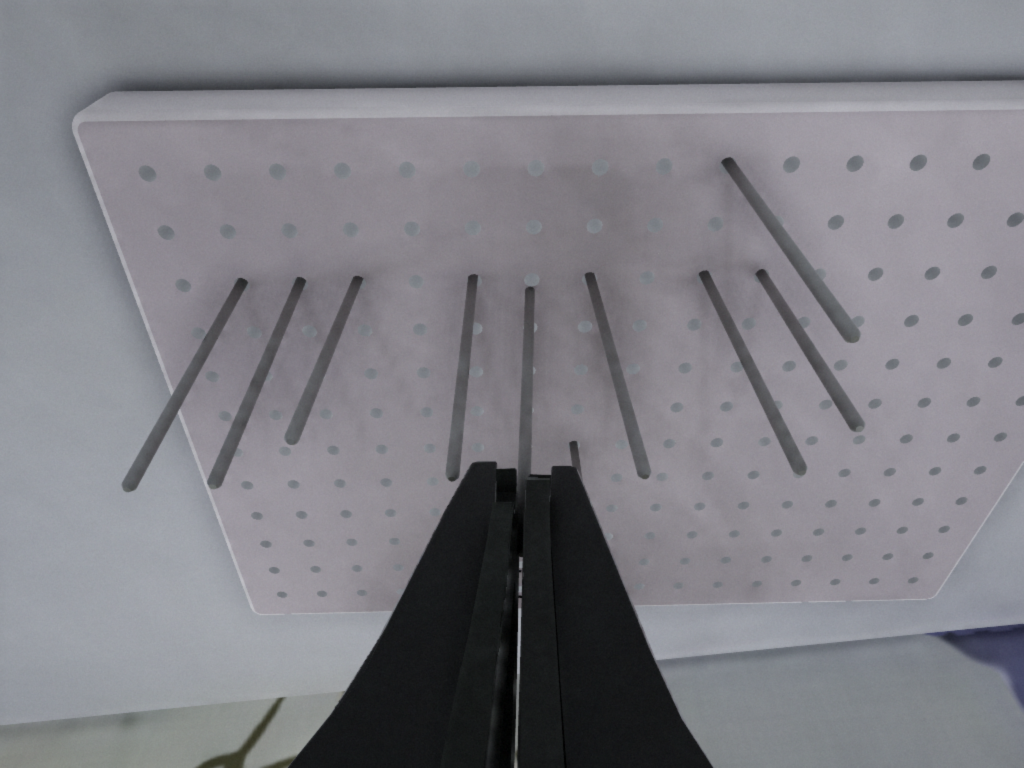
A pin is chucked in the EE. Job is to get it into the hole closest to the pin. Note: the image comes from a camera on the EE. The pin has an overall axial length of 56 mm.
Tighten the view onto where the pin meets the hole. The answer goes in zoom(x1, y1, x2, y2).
zoom(450, 230, 620, 400)
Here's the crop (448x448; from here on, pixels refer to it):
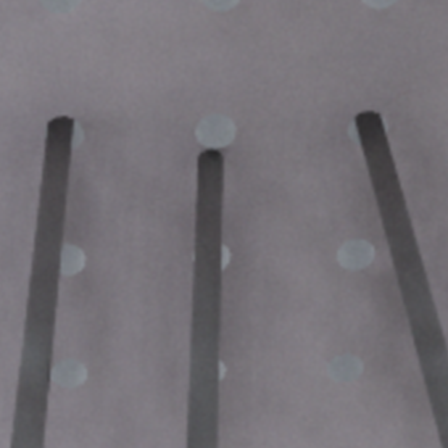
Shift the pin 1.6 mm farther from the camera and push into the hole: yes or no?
No. That move goes the wrong way. Tilt the pin's back end 3 deg right, pivoting on its leading end. Move the pin 1.6 mm closer to the camera. Then push it straight in.
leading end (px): (210, 155)
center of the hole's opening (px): (215, 131)
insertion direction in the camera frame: [-0.02, -0.62, 0.79]
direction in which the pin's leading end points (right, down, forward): [0.04, -0.63, 0.77]
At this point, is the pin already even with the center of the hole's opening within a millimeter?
yes
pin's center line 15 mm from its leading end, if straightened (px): (221, 284)
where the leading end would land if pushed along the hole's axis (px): (210, 152)
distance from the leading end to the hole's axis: 1.6 mm
